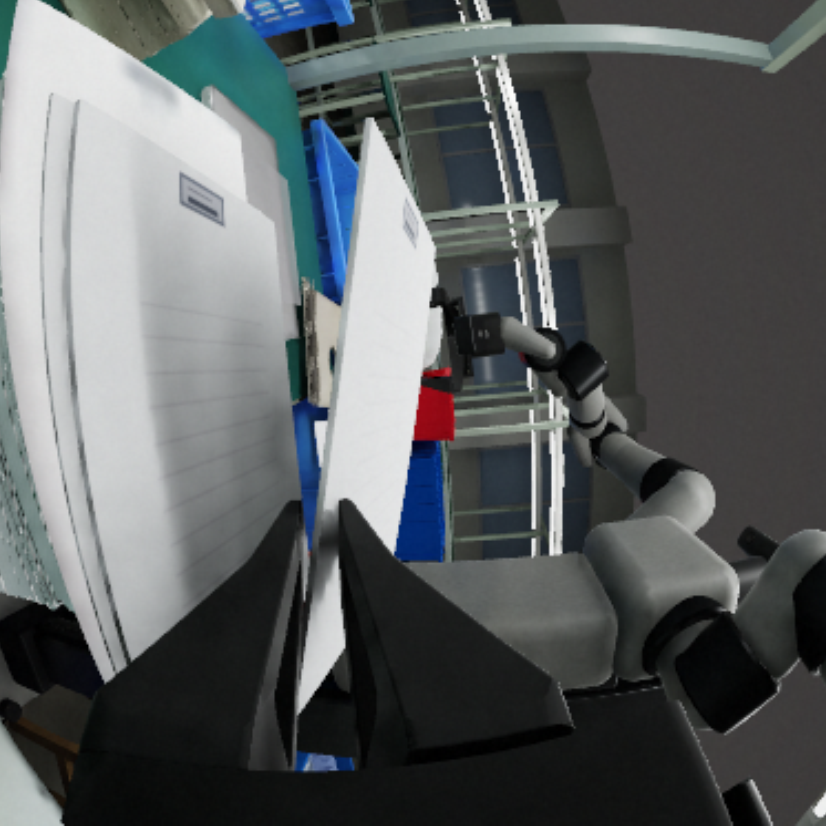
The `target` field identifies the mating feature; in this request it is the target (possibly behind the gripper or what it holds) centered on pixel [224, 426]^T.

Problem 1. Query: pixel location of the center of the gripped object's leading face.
[382, 425]

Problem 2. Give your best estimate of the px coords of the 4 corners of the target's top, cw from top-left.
[78, 95], [274, 221], [313, 588], [170, 772]

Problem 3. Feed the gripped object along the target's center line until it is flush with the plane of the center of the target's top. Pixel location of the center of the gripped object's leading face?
[272, 432]

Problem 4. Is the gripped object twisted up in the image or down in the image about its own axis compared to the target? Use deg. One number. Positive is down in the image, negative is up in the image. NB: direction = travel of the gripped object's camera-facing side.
-3

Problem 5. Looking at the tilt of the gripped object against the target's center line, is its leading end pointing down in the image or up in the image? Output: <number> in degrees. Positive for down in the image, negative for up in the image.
-13

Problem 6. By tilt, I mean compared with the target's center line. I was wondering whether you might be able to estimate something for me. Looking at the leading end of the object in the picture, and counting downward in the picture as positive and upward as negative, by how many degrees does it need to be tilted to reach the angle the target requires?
+13°

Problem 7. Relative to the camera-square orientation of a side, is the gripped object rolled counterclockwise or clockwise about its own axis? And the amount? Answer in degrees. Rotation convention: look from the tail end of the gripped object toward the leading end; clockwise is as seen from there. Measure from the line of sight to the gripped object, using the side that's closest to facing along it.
Counterclockwise, 6°

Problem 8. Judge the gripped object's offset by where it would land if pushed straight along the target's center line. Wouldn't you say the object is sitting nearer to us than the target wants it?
No

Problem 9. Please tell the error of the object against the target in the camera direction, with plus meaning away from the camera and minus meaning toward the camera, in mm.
+34.2 mm

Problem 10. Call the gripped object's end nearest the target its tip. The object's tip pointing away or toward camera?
away

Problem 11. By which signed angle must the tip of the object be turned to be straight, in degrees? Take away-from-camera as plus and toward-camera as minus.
-3°

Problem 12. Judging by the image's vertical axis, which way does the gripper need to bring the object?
Up

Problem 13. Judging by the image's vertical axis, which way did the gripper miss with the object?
Down
